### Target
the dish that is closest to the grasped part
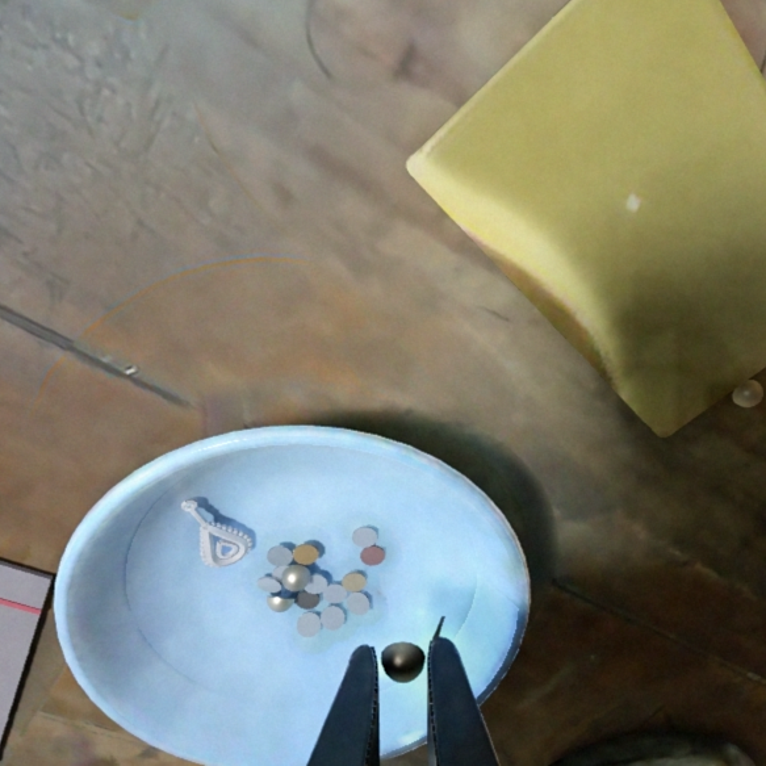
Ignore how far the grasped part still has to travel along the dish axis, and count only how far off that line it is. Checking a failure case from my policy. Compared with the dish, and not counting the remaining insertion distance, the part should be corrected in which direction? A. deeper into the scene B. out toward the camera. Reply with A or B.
A
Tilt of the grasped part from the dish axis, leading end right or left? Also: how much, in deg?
right, 5°
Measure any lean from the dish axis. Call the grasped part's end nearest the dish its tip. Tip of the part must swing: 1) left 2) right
1
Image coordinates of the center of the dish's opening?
[303, 633]
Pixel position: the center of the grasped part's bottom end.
[403, 657]
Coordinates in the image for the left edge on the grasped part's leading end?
[380, 656]
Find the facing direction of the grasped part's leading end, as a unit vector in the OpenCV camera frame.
[0.01, -0.40, 0.92]
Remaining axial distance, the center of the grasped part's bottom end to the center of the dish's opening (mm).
9.4 mm
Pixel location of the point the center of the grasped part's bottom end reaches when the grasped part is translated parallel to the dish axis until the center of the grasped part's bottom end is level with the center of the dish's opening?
[399, 611]
